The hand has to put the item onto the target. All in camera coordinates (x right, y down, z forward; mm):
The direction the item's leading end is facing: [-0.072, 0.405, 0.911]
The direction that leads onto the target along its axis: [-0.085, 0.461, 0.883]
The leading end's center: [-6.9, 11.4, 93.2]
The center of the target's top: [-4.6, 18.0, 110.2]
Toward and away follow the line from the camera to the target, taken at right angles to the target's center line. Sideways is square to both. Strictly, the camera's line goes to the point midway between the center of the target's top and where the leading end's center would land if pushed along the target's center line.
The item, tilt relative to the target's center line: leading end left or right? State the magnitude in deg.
0 degrees
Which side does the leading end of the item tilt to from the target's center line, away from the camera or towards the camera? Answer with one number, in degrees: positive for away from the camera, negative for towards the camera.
4
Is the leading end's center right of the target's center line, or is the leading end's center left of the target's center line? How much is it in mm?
left, 3.7 mm
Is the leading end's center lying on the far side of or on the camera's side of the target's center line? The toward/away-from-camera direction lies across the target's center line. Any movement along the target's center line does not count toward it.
camera's side
